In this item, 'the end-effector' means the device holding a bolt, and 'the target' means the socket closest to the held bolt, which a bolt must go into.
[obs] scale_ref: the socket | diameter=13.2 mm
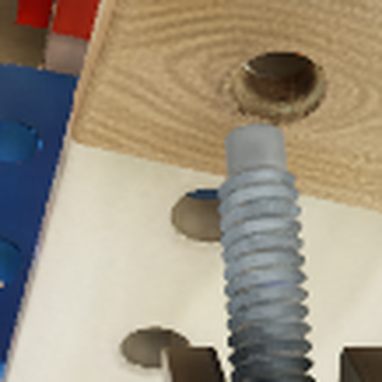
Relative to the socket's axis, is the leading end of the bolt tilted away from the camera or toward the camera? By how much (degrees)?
20 deg toward
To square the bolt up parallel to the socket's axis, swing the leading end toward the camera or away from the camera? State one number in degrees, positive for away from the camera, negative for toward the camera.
20
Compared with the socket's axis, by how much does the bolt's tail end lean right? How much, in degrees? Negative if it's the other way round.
2
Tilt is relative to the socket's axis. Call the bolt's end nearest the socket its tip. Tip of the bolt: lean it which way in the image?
Right
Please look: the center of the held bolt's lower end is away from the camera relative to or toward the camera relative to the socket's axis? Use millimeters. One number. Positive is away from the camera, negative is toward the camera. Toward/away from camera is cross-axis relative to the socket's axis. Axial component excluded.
0
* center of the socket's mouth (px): (278, 88)
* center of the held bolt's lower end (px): (254, 135)
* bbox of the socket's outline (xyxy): [232, 54, 324, 122]
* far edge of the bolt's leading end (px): (254, 147)
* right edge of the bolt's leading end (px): (284, 132)
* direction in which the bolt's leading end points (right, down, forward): [-0.01, -0.94, 0.35]
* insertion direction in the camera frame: [0.08, -0.76, 0.65]
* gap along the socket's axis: 9 mm
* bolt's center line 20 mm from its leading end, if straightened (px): (257, 241)
